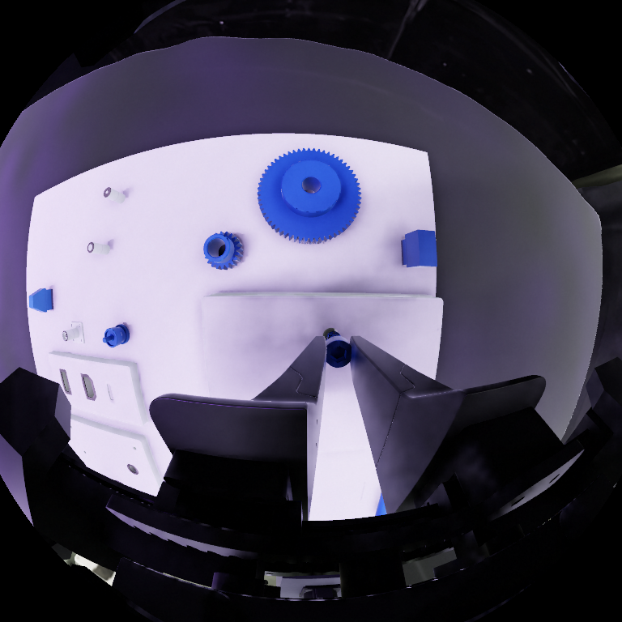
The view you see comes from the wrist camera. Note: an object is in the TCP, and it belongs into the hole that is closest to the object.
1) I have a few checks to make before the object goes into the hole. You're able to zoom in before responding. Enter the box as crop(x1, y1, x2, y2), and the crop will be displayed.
crop(290, 280, 390, 380)
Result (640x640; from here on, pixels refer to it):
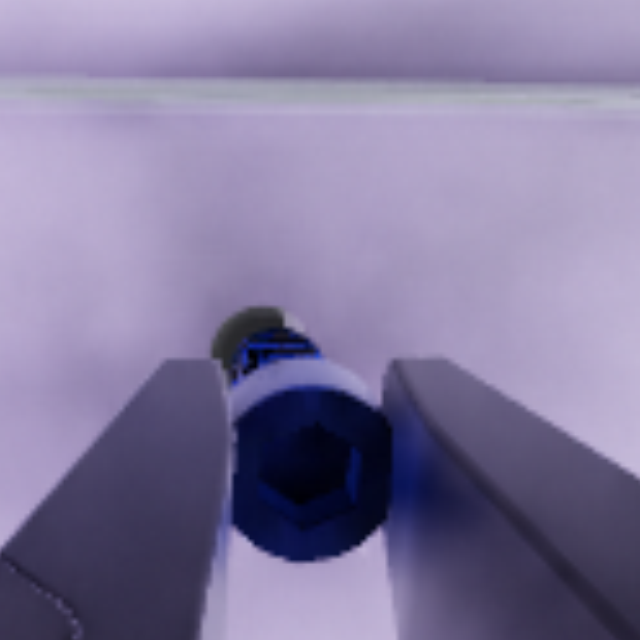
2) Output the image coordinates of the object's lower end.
(276, 372)
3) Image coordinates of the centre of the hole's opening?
(261, 356)
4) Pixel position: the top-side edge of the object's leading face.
(277, 325)
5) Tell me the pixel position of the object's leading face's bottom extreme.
(275, 419)
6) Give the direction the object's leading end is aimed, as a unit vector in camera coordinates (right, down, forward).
[0.02, -0.14, 0.99]
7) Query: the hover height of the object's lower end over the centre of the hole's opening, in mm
5.8
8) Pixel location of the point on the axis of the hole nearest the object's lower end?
(272, 371)
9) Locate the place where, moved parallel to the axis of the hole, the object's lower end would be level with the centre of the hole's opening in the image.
(265, 358)
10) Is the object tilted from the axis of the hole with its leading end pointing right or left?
Right
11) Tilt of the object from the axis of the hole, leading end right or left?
Right
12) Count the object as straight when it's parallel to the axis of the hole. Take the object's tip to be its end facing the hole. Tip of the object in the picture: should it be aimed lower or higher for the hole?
lower
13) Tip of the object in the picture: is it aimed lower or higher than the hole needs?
higher
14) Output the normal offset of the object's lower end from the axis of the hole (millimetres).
0.4
